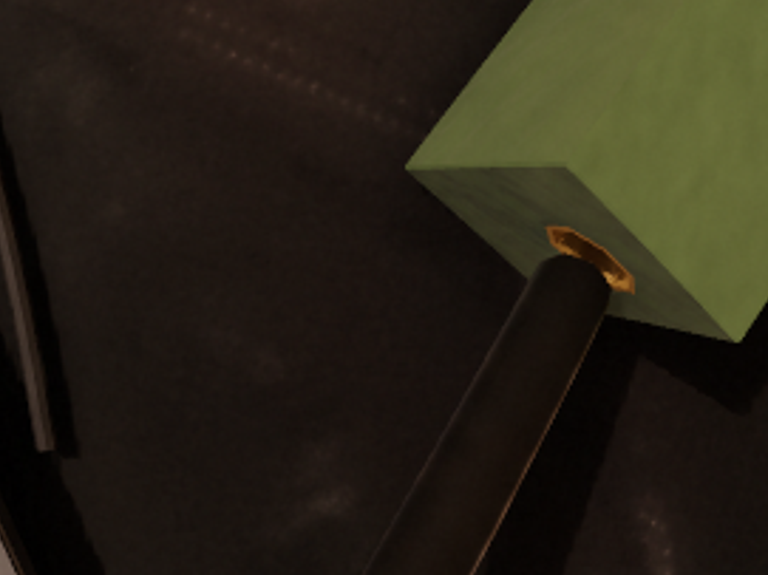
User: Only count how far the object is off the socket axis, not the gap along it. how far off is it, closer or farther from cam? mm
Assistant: farther, 3 mm
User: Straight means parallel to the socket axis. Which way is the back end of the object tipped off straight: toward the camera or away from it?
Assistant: The back end is tipped toward the camera.
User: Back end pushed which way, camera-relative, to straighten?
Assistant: Away from the camera.
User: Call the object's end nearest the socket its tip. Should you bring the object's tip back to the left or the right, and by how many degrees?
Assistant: The right, 6°
